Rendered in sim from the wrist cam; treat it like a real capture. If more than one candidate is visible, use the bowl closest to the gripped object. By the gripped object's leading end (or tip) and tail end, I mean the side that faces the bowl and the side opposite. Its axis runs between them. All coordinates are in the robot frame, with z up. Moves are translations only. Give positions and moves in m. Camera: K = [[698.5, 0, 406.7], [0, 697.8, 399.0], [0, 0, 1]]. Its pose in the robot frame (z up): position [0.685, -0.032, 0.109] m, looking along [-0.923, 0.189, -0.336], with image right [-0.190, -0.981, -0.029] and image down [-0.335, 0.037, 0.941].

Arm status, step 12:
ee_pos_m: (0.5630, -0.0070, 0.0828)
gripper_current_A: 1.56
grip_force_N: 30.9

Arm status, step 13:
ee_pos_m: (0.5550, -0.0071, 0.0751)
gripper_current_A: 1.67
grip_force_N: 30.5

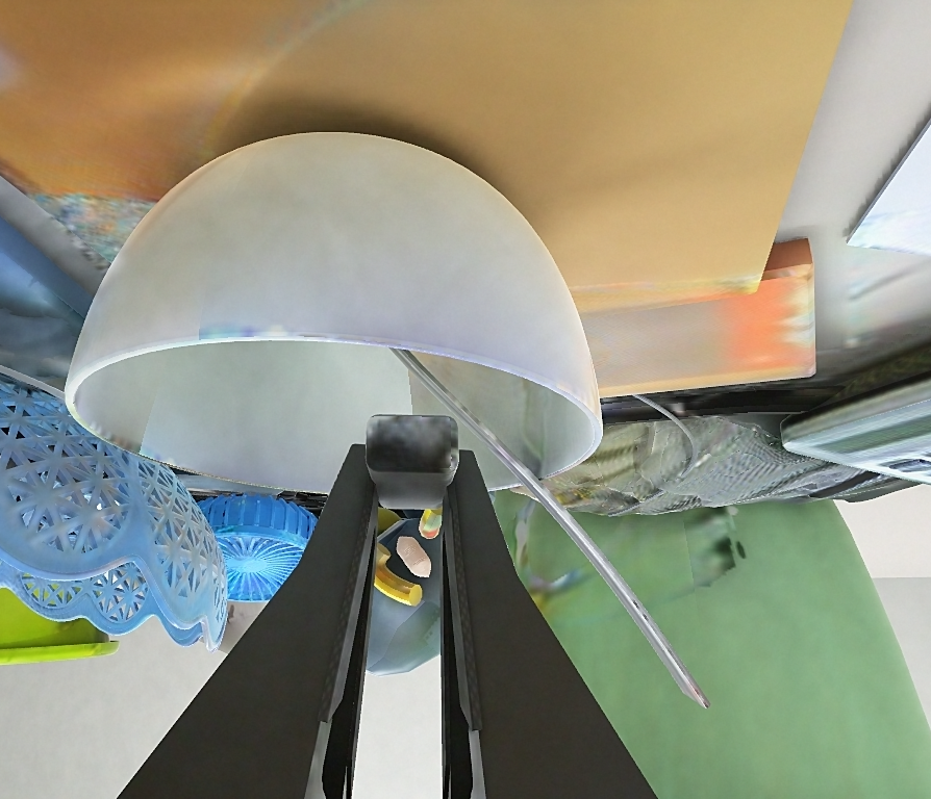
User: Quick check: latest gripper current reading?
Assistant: 1.67 A
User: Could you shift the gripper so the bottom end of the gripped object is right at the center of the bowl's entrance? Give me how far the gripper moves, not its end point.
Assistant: (-0.0113, 0.0166, -0.0041)
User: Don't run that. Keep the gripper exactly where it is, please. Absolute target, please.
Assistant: (0.5550, -0.0071, 0.0751)
